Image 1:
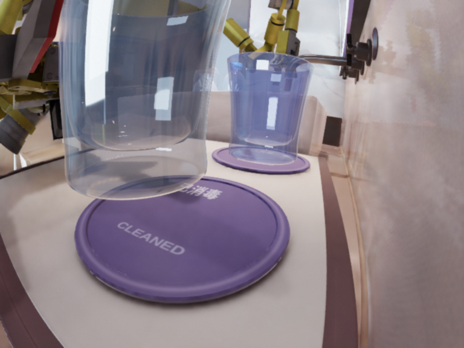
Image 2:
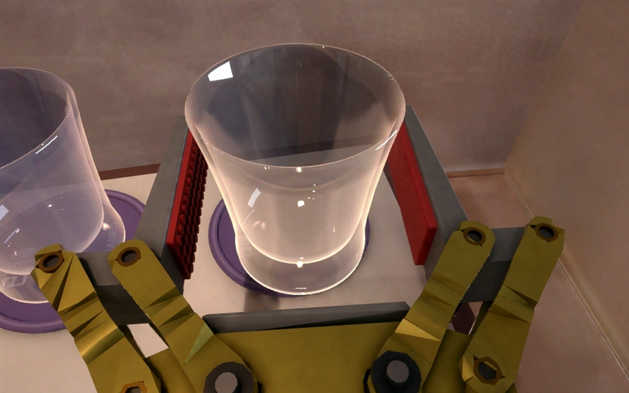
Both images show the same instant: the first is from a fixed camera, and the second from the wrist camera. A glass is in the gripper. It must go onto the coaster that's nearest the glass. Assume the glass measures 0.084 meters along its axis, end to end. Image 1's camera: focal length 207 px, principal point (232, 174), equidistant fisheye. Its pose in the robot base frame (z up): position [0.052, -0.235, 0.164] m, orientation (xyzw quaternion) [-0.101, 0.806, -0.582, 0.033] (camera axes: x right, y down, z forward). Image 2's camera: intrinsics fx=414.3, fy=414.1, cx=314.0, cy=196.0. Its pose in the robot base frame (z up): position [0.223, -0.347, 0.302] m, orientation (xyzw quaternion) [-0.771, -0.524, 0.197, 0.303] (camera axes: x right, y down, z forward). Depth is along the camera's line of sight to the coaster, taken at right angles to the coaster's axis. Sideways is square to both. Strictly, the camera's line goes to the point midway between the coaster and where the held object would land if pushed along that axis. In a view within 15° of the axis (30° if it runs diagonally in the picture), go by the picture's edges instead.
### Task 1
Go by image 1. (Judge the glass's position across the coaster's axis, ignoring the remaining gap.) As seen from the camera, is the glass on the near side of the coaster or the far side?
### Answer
far
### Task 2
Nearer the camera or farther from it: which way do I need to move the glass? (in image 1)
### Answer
Nearer the camera.
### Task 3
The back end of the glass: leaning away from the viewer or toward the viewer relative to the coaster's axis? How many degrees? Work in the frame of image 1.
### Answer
0 degrees
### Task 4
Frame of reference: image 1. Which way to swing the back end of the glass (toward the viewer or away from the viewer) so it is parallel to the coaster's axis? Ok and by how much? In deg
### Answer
0 degrees
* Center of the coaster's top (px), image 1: (180, 211)
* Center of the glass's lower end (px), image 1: (136, 171)
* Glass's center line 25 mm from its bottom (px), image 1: (134, 113)
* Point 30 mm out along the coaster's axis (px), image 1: (179, 139)
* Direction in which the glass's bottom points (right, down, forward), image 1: [-0.07, 0.95, 0.32]
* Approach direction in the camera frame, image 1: [-0.06, 0.95, 0.32]
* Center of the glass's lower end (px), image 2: (300, 239)
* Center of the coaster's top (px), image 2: (289, 224)
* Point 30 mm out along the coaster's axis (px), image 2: (287, 187)
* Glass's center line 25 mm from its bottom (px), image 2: (299, 206)
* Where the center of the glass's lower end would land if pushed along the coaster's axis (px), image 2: (300, 256)
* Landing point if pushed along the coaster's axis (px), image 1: (139, 200)
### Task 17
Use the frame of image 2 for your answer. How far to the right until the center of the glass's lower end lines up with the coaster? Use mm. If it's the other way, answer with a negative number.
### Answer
-5.3
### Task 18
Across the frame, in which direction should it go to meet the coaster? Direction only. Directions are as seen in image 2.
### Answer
left
